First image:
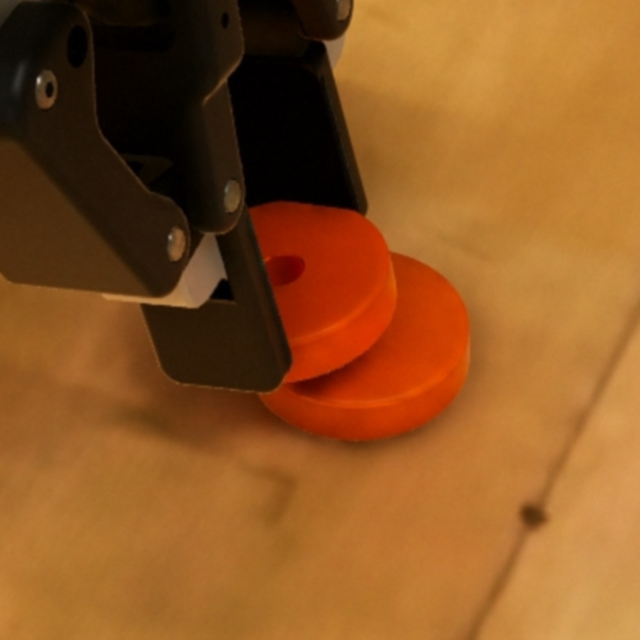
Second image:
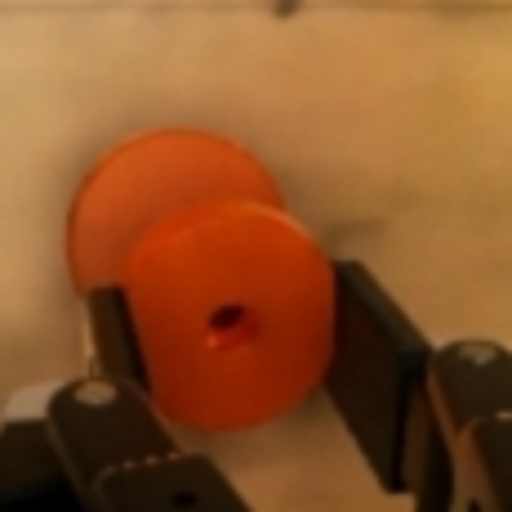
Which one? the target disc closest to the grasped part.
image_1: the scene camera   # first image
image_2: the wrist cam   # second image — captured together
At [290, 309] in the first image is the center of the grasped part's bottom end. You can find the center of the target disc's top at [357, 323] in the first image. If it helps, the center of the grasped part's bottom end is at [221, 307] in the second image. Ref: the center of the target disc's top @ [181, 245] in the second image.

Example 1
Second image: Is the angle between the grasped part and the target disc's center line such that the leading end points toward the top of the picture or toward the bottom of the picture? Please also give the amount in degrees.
8° up

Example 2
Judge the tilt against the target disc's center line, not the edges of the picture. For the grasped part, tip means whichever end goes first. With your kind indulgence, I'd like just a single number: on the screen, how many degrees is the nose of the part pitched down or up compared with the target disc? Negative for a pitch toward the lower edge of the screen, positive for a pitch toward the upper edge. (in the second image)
+8°

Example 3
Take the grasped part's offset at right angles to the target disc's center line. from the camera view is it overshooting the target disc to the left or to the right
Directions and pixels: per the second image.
to the right

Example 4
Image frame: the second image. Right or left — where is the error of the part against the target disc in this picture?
Right

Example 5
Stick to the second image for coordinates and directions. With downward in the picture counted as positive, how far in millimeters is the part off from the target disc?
+9 mm

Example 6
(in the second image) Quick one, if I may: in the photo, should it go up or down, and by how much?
Up, 9 mm
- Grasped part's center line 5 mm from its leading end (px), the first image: [285, 288]
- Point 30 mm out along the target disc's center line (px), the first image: [354, 192]
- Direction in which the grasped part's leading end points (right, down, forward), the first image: [0.15, 0.73, 0.67]
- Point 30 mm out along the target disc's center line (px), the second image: [211, 276]
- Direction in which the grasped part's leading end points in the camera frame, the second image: [-0.02, -0.20, 0.98]
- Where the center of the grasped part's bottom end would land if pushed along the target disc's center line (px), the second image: [216, 301]
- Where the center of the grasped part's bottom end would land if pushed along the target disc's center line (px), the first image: [291, 331]
